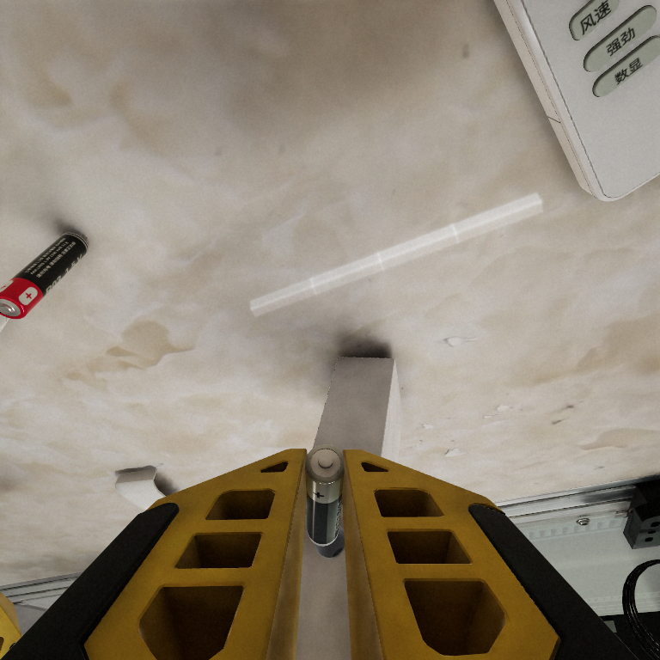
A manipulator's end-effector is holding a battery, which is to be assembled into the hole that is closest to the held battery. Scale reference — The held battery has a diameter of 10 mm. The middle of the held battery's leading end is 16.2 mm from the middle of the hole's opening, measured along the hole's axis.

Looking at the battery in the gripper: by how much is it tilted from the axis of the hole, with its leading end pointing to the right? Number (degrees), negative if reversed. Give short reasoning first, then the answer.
Leading end at [322, 529]
30 mm back along its center line: [324, 486]
If it were straight, that would be at [297, 488]
The difference has a component of 26.6 px to the right
At about 3.71 px/mm, that's 26.6 / 3.71 = 7.2 mm
Its back end leans asin(7.2 / 30) = 14° that way, so its leading end points to the left
Answer: -14
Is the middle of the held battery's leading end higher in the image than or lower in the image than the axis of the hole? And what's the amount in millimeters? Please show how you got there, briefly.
Leading end at [322, 529], hole at [330, 540]
Gap along the axis ≈ 16.2 mm
Pushed straight in, it lands at [333, 546]
Its miss has a component of 6.3 px toward the bottom of the picture
Scale that way ≈ 3.18 px/mm
Offset = 6.3 / 3.18 = 2.0 mm
Answer: lower, 2.0 mm
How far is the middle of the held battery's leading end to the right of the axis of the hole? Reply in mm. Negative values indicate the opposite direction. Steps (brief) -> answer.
Leading end at [322, 529], hole at [330, 540]
Gap along the axis ≈ 16.2 mm
Pushed straight in, it lands at [333, 546]
Its miss has a component of 3.1 px to the right
Scale that way ≈ 2.8 px/mm
Offset = 3.1 / 2.8 = 1.1 mm
Answer: 1.1
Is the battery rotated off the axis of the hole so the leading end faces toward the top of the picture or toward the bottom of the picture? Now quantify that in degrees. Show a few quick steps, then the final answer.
Leading end at [322, 529]
30 mm back along its center line: [324, 486]
If it were straight, that would be at [297, 488]
The difference has a component of 0.8 px toward the top of the picture
At about 3.81 px/mm, that's 0.8 / 3.81 = 0.2 mm
Its back end leans asin(0.2 / 30) = 0° that way
Answer: 0 degrees
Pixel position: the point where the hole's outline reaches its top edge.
[330, 523]
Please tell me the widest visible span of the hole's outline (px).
34 px
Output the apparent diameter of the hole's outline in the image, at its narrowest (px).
29 px
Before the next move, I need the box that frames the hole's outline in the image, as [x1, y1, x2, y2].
[315, 523, 345, 557]
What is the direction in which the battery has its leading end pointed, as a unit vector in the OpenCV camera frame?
[-0.03, 0.75, 0.67]
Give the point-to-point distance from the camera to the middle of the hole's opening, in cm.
14.6 cm
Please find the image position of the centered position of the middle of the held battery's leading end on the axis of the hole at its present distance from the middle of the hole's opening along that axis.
[319, 523]
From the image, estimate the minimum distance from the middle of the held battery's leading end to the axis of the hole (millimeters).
2.3 mm
